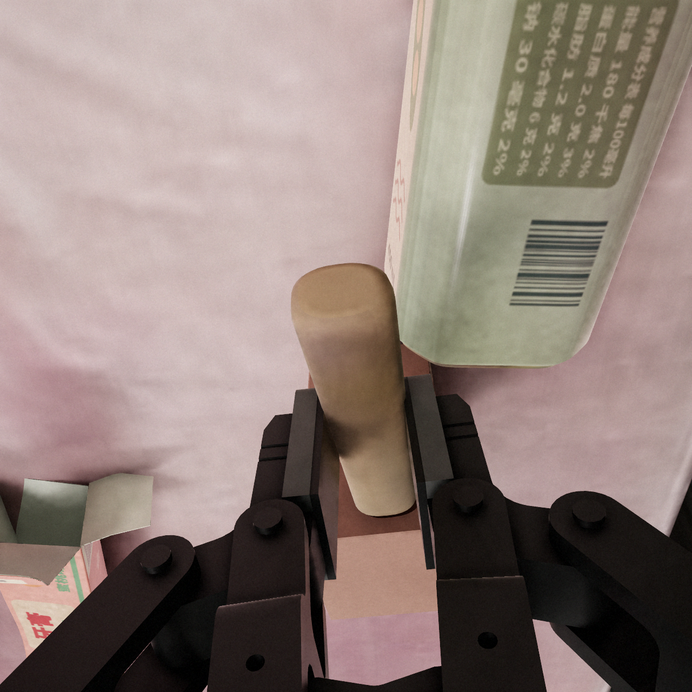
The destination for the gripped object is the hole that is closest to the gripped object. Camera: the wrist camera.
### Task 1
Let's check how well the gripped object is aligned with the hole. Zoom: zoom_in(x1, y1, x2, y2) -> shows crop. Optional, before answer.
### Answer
zoom_in(210, 250, 620, 660)
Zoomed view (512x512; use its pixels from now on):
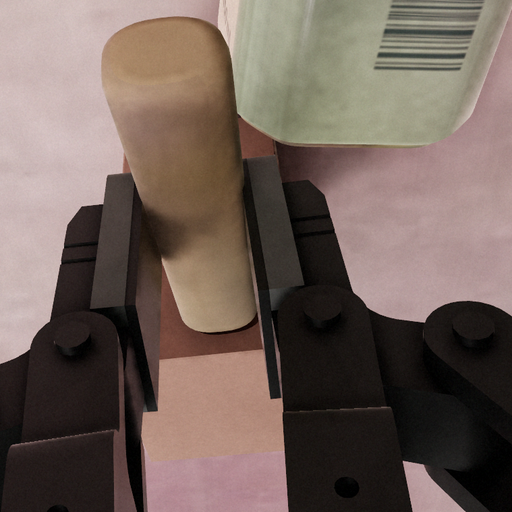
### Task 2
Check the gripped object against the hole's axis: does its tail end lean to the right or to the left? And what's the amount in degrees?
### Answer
1 deg right
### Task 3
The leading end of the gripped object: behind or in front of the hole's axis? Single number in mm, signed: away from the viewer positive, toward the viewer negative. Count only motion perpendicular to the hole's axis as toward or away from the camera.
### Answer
-10.6
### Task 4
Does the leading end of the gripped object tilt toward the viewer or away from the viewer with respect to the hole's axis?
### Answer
away
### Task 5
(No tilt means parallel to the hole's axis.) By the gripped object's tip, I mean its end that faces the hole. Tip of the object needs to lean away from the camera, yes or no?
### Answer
No
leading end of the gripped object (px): (218, 305)
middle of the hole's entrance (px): (226, 309)
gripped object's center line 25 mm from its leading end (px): (209, 265)
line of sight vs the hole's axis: 36 deg
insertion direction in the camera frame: [0.19, 0.72, 0.66]
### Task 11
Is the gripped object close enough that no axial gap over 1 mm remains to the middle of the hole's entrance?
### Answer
no
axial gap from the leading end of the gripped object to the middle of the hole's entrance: 16.9 mm
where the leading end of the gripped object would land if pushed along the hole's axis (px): (229, 346)
